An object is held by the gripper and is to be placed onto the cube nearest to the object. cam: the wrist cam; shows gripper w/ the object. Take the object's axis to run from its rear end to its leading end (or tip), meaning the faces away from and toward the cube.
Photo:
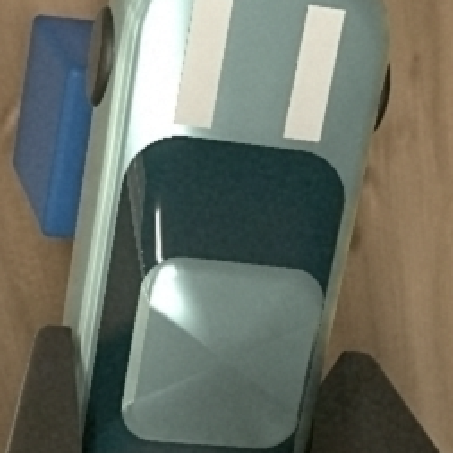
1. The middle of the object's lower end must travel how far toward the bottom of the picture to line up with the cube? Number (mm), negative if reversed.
-0.2
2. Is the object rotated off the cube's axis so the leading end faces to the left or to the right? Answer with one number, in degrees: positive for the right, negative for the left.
+6.6
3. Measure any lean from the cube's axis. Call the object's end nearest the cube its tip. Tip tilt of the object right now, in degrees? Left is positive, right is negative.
-6.6°
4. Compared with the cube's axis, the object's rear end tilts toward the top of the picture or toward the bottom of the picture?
up
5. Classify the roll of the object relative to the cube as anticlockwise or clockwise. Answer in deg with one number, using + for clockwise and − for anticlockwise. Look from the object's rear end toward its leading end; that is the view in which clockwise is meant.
+1.0
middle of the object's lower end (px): [195, 239]
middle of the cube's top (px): [143, 162]
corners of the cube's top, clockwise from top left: [67, 66], [249, 81], [211, 247], [40, 242]
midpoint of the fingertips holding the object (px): [195, 363]
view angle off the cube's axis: 29.4 degrees
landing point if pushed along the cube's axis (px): [142, 164]
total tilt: 13.5 degrees
